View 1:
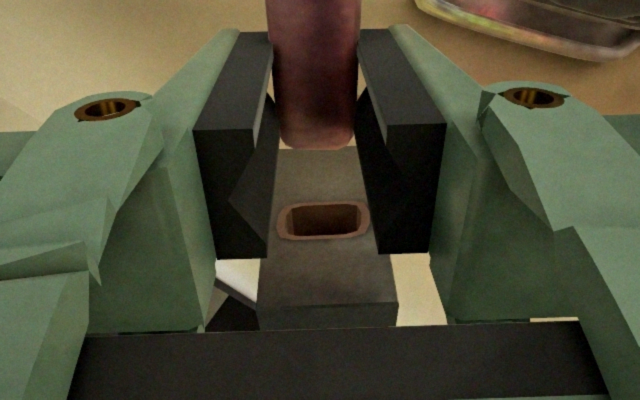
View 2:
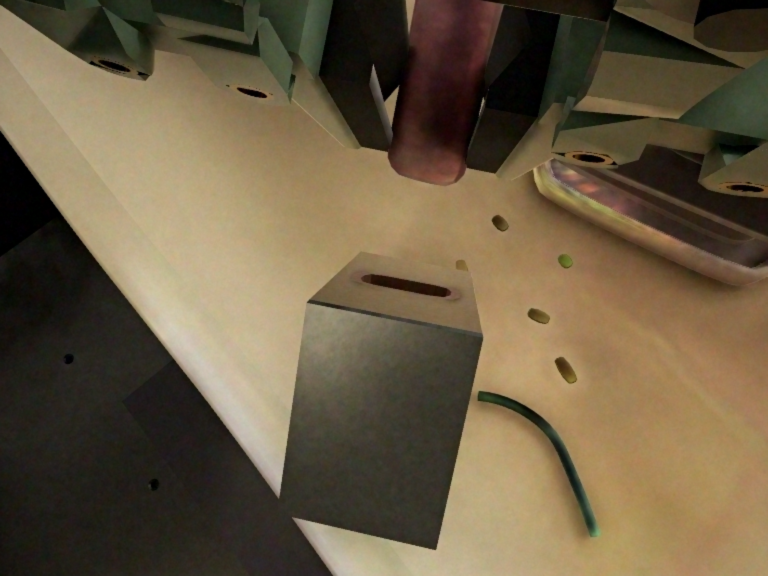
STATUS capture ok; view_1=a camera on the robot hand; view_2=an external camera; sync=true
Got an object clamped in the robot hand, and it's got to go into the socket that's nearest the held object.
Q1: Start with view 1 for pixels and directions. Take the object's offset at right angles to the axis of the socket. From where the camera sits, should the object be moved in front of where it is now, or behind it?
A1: in front
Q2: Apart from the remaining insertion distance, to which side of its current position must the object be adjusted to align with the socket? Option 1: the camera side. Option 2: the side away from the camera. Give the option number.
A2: 1
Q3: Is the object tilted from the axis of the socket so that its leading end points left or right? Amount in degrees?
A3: Left, 1°
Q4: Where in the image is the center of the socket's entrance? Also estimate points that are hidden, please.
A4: (323, 219)
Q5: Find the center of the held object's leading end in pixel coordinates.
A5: (319, 144)
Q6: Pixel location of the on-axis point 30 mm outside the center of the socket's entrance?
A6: (319, 130)
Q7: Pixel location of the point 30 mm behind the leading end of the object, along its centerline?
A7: (315, 23)
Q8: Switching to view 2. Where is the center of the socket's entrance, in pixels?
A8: (406, 285)
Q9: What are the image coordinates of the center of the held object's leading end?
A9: (424, 182)
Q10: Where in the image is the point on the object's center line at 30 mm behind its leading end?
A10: (451, 44)
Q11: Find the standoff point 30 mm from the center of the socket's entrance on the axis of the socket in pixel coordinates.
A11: (429, 156)
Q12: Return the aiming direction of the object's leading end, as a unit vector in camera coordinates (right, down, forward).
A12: [-0.18, 0.95, 0.24]
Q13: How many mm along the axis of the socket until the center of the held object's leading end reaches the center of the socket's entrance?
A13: 24 mm
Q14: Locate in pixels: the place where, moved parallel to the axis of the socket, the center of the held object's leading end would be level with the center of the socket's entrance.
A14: (406, 282)
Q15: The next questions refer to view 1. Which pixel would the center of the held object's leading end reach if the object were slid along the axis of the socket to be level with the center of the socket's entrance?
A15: (322, 212)
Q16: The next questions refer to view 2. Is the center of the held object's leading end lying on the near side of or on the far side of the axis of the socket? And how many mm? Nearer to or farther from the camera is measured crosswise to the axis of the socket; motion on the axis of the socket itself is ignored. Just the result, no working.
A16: Far side, 3 mm
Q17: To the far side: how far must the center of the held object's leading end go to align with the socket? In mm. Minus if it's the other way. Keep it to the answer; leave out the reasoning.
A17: -3
